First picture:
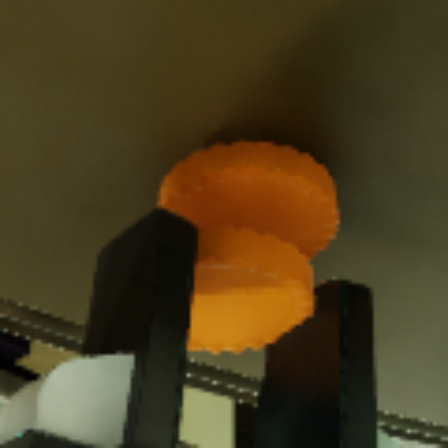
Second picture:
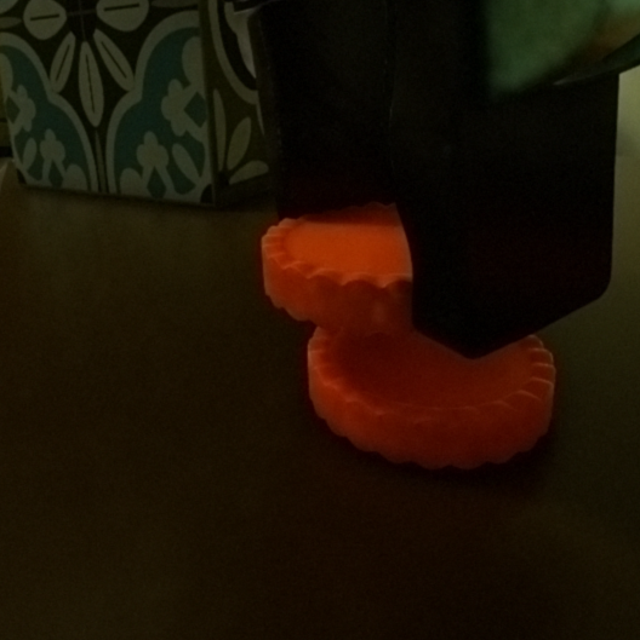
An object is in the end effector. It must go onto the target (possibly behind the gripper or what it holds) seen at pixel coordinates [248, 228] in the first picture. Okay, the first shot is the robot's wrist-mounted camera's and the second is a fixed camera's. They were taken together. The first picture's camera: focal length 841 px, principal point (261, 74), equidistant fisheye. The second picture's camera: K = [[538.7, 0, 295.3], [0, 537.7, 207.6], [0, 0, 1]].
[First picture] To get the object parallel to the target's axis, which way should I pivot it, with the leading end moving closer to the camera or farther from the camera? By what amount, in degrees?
Farther, 1.2 degrees

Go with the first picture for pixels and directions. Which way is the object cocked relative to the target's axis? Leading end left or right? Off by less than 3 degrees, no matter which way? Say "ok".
ok

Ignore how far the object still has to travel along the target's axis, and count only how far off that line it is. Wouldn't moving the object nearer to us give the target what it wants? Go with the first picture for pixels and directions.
Yes

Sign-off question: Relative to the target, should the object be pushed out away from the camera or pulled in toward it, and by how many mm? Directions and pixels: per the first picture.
In toward the camera, 1.7 mm

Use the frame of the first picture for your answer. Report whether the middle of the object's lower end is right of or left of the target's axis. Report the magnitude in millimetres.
Left, 5.3 mm

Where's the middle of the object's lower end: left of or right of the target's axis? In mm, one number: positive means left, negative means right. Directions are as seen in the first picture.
5.3
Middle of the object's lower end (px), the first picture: (219, 277)
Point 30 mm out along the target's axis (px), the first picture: (253, 381)
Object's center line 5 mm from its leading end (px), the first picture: (218, 302)
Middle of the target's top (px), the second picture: (425, 345)
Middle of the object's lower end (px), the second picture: (384, 280)
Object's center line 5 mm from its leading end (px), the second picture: (383, 244)
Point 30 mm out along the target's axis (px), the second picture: (431, 123)
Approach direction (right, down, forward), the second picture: [0.04, 0.97, 0.25]
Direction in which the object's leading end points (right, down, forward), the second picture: [0.05, 0.96, 0.26]
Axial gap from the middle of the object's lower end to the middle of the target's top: 9.3 mm
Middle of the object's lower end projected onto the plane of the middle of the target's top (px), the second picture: (384, 342)
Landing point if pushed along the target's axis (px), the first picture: (218, 234)

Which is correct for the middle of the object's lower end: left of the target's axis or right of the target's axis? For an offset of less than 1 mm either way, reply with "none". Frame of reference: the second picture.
Left

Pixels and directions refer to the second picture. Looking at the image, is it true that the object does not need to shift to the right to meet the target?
No
